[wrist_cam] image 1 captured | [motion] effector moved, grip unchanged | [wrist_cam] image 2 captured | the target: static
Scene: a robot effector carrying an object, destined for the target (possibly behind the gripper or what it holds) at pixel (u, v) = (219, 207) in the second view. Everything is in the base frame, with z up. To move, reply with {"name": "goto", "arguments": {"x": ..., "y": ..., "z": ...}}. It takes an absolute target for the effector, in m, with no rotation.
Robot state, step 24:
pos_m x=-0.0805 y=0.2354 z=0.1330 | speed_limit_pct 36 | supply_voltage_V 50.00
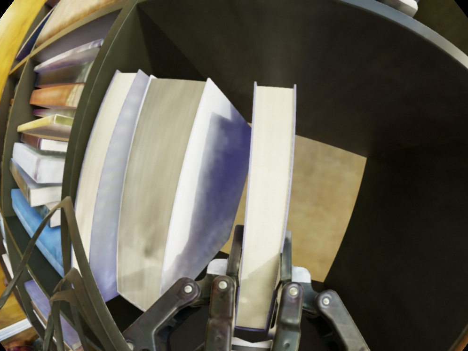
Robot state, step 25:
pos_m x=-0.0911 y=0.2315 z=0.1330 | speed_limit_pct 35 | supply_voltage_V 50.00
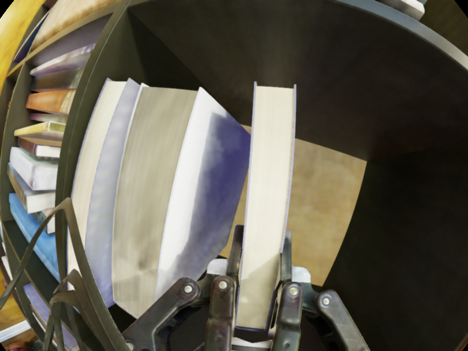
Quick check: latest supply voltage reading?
50.00 V
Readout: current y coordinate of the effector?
0.2315
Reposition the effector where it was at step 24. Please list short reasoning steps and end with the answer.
Now at x=-0.0911 y=0.2315 z=0.1330
Move by x=0.0106 y=0.0039 z=0.0000
x: -0.0911 + 0.0106 = -0.0805
y: 0.2315 + 0.0039 = 0.2354
z: 0.1330 + 0.0000 = 0.1330
Final answer: {"name": "goto", "arguments": {"x": -0.0805, "y": 0.2354, "z": 0.1330}}
